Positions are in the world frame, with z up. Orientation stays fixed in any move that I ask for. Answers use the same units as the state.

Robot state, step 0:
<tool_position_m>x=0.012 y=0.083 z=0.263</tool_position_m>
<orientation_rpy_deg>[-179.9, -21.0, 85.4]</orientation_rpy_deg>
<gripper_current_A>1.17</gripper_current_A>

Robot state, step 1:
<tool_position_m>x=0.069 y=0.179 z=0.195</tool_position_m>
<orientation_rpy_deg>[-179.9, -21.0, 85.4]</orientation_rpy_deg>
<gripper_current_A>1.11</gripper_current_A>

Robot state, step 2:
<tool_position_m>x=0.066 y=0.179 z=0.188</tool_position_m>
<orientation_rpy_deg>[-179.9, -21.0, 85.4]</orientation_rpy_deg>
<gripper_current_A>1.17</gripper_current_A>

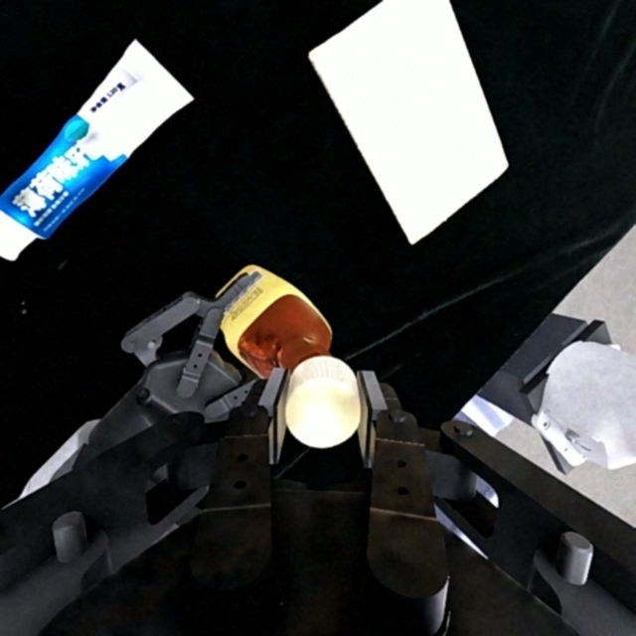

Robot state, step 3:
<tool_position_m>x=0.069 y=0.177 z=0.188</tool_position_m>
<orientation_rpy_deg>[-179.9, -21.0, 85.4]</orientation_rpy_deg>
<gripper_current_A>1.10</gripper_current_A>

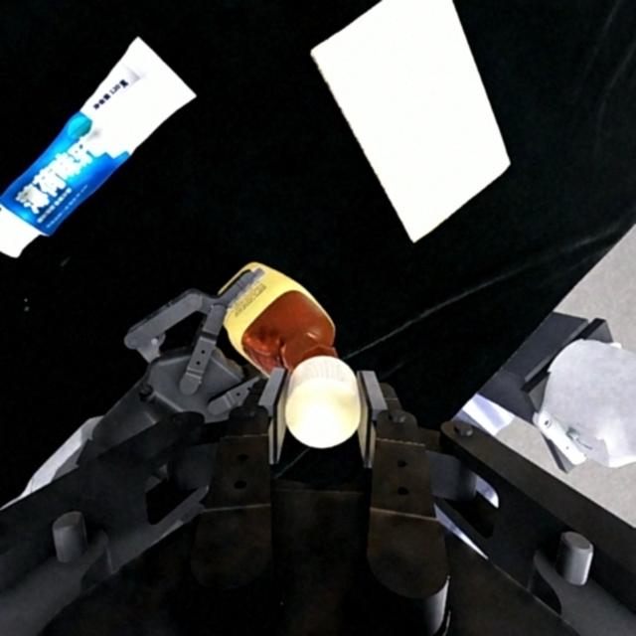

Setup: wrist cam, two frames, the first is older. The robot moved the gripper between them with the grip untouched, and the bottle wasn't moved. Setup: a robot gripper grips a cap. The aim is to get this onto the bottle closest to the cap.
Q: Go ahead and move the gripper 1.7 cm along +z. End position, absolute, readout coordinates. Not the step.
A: x=0.069 y=0.177 z=0.205
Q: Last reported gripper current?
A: 1.10 A
